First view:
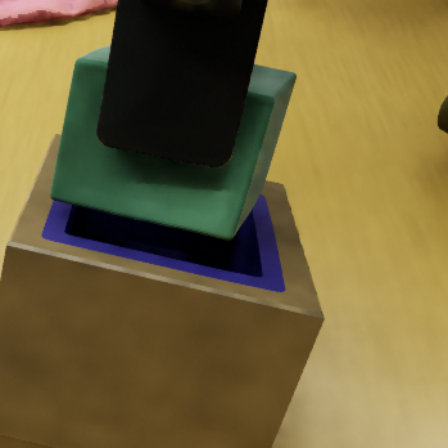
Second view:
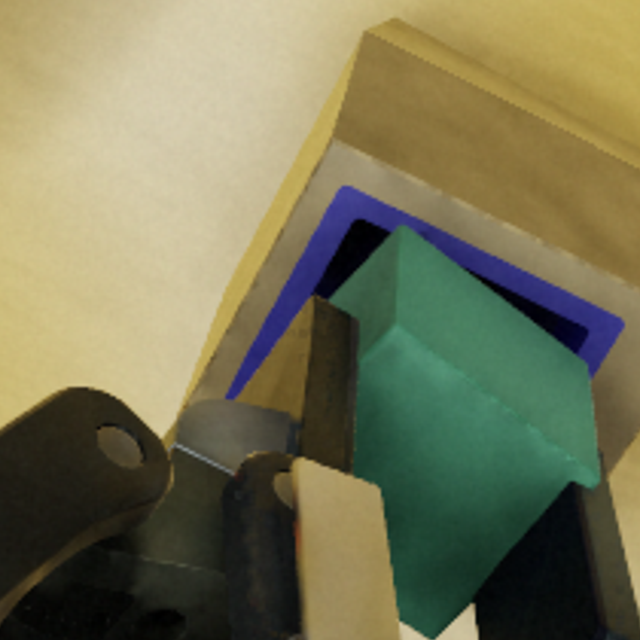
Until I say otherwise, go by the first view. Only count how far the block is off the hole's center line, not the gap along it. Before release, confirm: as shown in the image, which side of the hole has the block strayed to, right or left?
Left
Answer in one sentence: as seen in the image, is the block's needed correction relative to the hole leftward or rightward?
Its needed correction is rightward.
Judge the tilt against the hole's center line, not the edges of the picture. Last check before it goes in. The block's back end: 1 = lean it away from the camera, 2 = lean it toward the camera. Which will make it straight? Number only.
2
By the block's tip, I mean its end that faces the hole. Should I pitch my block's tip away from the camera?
Yes.
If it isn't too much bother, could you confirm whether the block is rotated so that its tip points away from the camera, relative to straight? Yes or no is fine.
No
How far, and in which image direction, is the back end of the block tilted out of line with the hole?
3° to the left
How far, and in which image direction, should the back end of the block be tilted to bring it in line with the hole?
3° to the right
